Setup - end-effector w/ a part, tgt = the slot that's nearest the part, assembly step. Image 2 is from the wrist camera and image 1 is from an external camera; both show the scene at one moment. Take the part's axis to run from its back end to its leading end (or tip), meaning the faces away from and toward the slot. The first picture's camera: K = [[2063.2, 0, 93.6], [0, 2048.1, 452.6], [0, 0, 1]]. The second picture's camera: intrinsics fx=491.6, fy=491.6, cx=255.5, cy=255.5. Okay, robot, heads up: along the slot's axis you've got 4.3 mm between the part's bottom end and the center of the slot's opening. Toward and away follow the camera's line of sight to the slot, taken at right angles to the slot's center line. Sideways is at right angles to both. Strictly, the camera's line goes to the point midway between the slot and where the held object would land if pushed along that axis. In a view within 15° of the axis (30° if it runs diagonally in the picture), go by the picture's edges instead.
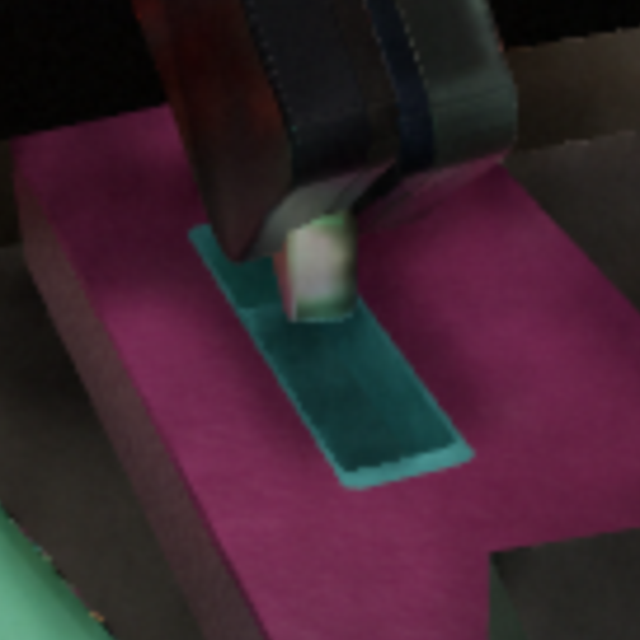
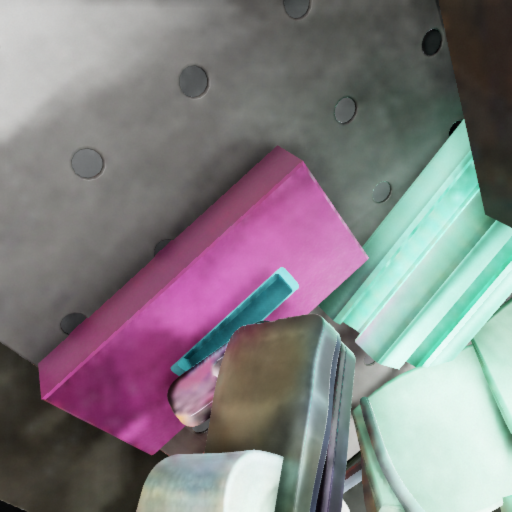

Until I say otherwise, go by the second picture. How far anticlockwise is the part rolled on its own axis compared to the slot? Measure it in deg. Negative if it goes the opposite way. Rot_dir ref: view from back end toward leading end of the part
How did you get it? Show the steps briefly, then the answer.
Across its leading end, its midline runs from (169, 390) to (265, 321)
Matched to the slot, that would run from (176, 396) to (259, 314)
So it's rolled about 12° clockwise
So: -12

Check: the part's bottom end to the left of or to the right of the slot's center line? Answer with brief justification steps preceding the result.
Leading end at (218, 355), slot at (236, 326)
Gap along the axis ≈ 4.3 mm
Pushed straight in, it lands at (211, 343)
Its miss has a component of 29.8 px to the left
Scale that way ≈ 4.49 px/mm
Offset = 29.8 / 4.49 = 6.6 mm
So: left

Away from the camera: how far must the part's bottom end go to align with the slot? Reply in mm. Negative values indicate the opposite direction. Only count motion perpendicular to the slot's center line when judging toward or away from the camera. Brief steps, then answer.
The second picture: leading end at (218, 355), slot at (236, 326)
The first picture: leading end at (297, 229), slot at (317, 333)
Let g be the gap along the axis, d the offset away from the second picture's camera, and s the offset to the right in the second picture
s ≈ -6.6 mm
In the second picture it looks 3.0 mm out along the axis: 0.68 g + 0.74 d + 0.03 s = 3.0
In the first picture it looks -1.0 mm across the axis (right is positive): -1.0 d + 0.08 s = -1.0
Solving: g = 4.2 mm, d = 0.5 mm
So: -0.5

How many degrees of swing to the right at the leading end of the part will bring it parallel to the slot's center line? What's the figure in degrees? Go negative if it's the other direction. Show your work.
Leading end at (218, 355)
10 mm back along its center line: (237, 383)
If it were straight, that would be at (235, 386)
The difference has a component of 2.6 px to the right
At about 5.05 px/mm, that's 2.6 / 5.05 = 0.5 mm
Its back end leans asin(0.5 / 10) = 3° that way, so its leading end points to the left
So: 3

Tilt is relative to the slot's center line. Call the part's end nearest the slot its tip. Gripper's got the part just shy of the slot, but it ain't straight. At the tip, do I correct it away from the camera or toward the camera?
Toward
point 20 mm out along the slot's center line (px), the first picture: (303, 61)
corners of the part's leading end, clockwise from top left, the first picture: (245, 137), (304, 132), (356, 334), (288, 340)
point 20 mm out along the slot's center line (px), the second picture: (275, 385)
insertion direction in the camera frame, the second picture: [-0.41, -0.45, 0.79]
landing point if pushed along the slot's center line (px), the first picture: (300, 282)

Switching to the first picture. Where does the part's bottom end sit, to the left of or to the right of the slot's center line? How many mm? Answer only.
left, 1.0 mm

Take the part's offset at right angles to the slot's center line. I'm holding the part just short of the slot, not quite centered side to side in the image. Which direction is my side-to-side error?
Leftward.

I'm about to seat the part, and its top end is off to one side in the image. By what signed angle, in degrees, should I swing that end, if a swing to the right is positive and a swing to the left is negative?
-2°

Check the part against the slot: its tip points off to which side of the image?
Left
